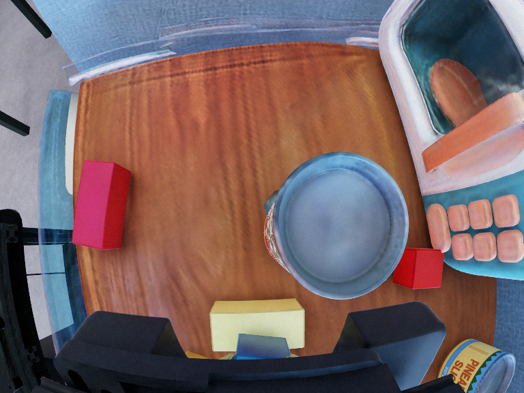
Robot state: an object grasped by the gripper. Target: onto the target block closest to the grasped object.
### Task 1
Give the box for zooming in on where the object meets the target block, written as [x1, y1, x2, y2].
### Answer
[180, 213, 360, 393]
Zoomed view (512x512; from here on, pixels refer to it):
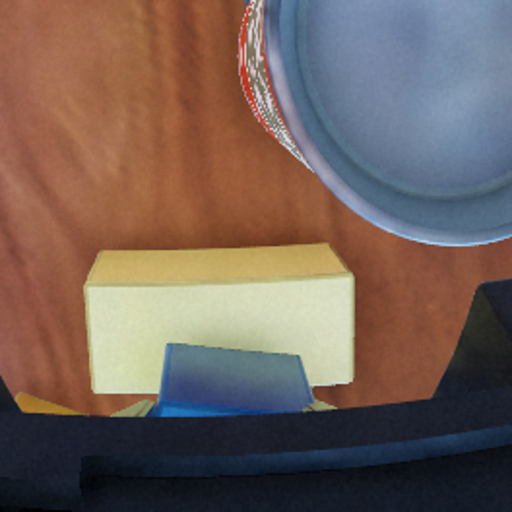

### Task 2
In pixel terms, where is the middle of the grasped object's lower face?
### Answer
[225, 406]

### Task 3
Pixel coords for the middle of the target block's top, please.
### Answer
[221, 338]

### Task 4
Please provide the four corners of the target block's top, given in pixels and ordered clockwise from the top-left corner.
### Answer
[82, 281], [354, 271], [354, 384], [91, 395]

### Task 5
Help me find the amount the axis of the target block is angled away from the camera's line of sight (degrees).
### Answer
22°

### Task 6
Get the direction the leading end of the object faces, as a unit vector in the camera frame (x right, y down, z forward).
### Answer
[-0.03, 0.09, 1.00]

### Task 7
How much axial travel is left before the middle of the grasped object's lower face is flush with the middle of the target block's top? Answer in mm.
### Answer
8.6 mm

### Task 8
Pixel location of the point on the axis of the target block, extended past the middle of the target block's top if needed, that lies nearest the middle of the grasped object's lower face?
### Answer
[222, 352]

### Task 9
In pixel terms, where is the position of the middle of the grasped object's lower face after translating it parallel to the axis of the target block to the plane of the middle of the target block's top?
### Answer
[224, 390]

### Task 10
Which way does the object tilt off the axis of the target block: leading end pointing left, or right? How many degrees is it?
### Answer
right, 1°

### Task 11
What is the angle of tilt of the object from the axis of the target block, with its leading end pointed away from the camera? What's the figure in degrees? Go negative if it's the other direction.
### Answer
-2

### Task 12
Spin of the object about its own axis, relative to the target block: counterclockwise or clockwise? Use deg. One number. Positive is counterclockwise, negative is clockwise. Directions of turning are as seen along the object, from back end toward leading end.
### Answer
-9

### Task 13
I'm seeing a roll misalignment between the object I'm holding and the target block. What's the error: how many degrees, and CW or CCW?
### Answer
9° CW

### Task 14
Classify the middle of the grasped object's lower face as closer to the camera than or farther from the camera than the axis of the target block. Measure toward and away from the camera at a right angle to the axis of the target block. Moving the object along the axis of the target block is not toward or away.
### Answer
farther

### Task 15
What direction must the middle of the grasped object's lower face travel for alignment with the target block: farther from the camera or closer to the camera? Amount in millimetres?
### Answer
closer, 13.4 mm
